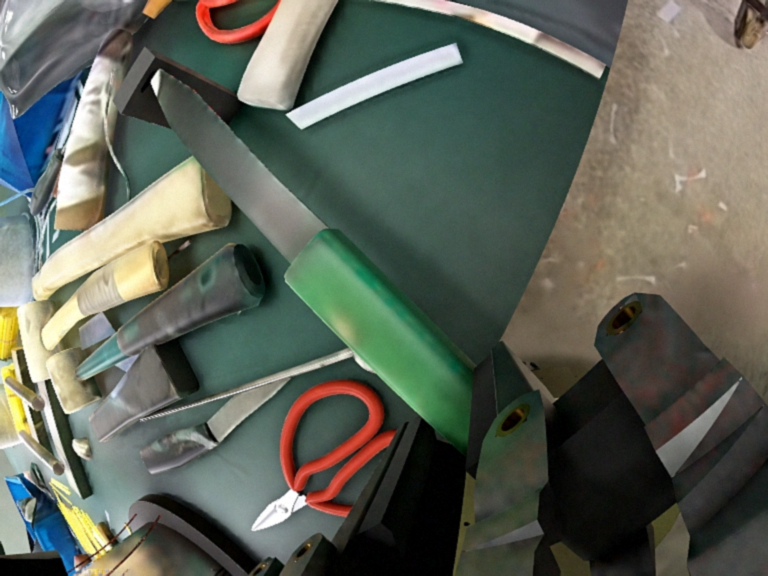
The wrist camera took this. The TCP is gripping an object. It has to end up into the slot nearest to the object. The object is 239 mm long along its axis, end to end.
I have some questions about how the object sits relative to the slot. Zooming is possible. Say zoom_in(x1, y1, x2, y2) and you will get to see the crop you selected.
zoom_in(100, 40, 200, 140)
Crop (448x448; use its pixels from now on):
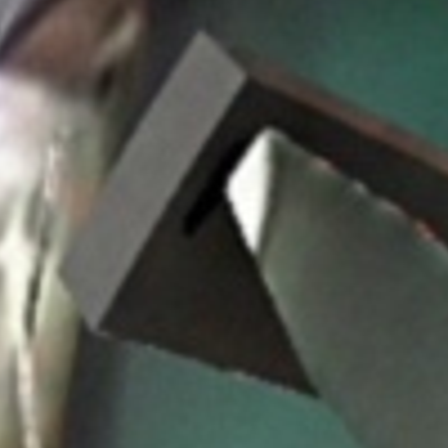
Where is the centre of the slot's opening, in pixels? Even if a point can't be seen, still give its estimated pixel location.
(214, 188)
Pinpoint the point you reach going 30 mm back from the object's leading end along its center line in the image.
(363, 279)
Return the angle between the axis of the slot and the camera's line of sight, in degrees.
32 degrees
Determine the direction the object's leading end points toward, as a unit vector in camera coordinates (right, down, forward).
[-0.71, -0.70, 0.07]
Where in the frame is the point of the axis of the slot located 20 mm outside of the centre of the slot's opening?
(275, 261)
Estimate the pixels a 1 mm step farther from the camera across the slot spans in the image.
6.9
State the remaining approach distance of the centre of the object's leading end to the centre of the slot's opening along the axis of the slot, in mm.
3 mm
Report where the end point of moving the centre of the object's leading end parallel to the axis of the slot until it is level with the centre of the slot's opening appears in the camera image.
(241, 151)
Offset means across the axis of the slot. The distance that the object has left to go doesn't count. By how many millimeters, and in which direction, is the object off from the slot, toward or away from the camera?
1 mm toward the camera
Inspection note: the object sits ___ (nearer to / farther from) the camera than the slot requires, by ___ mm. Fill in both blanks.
Nearer to, 1 mm
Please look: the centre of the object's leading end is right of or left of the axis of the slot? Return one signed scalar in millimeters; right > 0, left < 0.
+5
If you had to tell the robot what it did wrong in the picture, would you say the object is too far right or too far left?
I'd say it's too far right.
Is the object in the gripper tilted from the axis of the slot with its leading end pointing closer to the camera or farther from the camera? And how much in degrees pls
Closer, 3 degrees
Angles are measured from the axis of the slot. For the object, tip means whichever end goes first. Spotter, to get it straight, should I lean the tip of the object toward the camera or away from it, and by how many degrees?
Away from the camera, 3°
